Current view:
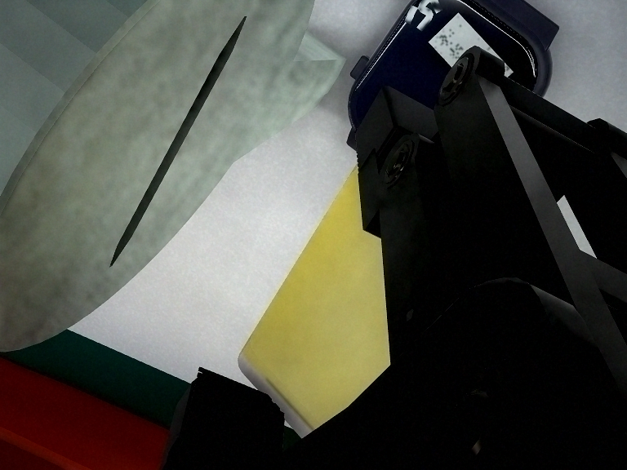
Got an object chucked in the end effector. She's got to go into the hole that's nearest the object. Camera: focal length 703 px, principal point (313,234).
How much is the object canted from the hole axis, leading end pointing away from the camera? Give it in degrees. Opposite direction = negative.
+18
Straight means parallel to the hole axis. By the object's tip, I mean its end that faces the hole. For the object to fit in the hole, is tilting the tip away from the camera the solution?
No
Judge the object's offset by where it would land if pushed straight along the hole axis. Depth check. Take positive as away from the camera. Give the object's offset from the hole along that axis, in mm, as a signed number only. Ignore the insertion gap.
+1.5
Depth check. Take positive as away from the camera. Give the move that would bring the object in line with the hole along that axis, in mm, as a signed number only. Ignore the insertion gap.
-1.5
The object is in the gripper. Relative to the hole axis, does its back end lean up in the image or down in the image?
Down
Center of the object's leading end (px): (301,254)
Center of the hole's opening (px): (171,154)
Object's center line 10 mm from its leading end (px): (342,294)
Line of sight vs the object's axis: 68°
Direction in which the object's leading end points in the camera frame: [-0.68, -0.63, 0.38]
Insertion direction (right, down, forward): [-0.79, -0.60, 0.07]
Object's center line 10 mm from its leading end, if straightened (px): (348,290)
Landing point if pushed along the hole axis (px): (172,156)
